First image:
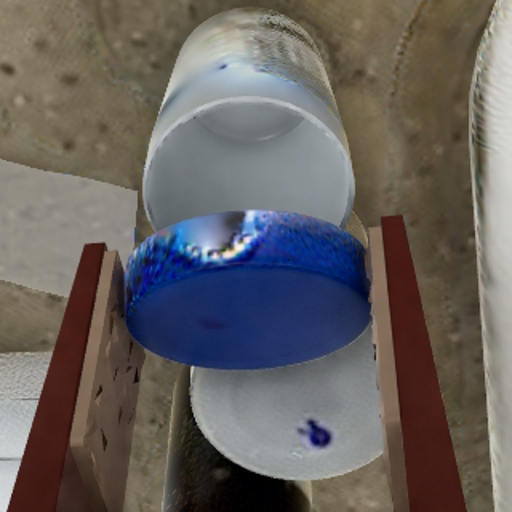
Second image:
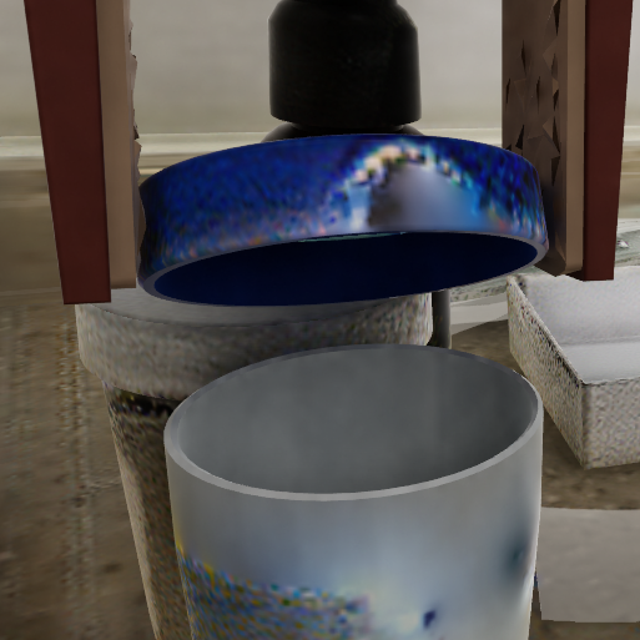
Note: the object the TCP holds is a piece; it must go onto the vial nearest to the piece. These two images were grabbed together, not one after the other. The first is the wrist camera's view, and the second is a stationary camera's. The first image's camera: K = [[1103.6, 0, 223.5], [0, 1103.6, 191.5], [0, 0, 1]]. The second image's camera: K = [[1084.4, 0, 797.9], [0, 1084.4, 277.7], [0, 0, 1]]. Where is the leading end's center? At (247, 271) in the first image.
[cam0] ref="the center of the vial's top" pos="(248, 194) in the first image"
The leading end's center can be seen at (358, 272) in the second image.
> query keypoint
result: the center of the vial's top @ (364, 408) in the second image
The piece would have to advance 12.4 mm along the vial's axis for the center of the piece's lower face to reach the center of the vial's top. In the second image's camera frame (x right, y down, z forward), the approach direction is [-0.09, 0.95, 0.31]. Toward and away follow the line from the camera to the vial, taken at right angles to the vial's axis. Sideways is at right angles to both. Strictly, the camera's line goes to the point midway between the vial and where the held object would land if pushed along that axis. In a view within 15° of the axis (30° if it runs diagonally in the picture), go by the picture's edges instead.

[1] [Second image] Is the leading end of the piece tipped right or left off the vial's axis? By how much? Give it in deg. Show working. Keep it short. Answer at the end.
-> Leading end at (358, 272)
10 mm back along its center line: (348, 182)
If it were straight, that would be at (354, 181)
The difference has a component of 6.6 px left
At about 10.22 px/mm, that's 6.6 / 10.22 = 0.6 mm
Its tail end leans asin(0.6 / 10) = 3° that way, so its leading end points right
Final answer: right, 3°

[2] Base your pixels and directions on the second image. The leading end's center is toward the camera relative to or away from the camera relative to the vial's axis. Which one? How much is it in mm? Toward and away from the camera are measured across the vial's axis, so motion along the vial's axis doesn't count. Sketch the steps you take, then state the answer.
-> The second image: leading end at (358, 272), vial at (364, 408)
The first image: leading end at (247, 271), vial at (248, 194)
Let g be the gap along the axis, d the offset away from the second image's camera, and s the offset to the right in the second image
s ≈ -0.2 mm
In the second image it looks 14.4 mm out along the axis: 0.9 g + 0.43 d = 14.4
In the first image it looks 12.6 mm out along the axis: 0.49 g + 0.87 d - 0.03 s = 12.6
Solving: g = 12.4 mm, d = 7.5 mm
Final answer: away, 7.5 mm

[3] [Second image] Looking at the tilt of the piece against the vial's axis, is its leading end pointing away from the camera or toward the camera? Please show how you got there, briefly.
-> If it were straight, the piece would be seen about 71° from end-on
It's seen about 101° from end-on
Its tail end leans 101 - 71 = 30° away from the camera, so its leading end points toward the camera
Final answer: toward
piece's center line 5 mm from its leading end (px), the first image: (248, 298)
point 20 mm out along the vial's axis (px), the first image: (247, 257)
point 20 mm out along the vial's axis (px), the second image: (358, 223)
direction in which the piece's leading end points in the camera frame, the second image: [0.16, 0.98, -0.13]
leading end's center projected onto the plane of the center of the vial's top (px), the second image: (361, 379)
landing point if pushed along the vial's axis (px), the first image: (247, 232)

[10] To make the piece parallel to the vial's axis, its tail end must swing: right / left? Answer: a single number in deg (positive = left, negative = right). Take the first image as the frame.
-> 3

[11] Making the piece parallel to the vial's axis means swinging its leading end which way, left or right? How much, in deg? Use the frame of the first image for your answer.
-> right, 3°
